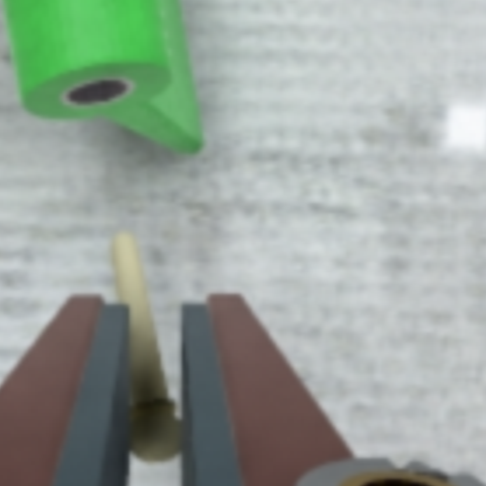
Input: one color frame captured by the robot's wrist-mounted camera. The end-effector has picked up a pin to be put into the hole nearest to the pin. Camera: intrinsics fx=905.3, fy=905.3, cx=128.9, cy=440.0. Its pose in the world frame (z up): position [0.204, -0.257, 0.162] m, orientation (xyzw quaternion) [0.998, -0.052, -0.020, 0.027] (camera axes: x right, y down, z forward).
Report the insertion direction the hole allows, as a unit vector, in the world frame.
[-0.07, 1.00, 0.00]
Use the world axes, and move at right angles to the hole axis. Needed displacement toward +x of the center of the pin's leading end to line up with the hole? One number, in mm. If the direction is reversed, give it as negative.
0.1
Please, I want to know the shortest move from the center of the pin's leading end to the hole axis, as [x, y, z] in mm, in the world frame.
[0.1, 0.0, -1.8]
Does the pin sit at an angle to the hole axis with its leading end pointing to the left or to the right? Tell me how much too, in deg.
right, 1°
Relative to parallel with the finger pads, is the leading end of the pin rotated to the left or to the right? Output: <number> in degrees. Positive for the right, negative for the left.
-10
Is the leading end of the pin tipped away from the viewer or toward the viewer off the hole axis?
away
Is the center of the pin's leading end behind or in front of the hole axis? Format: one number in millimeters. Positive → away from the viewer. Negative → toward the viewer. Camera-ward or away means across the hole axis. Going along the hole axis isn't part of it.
-1.8
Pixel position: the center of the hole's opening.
(97, 92)
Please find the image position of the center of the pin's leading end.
(122, 235)
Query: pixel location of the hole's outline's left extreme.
(66, 98)
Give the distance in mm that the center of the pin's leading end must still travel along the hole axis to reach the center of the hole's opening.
19.1 mm
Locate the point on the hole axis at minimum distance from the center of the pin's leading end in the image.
(123, 238)
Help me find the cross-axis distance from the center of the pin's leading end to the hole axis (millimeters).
1.8 mm
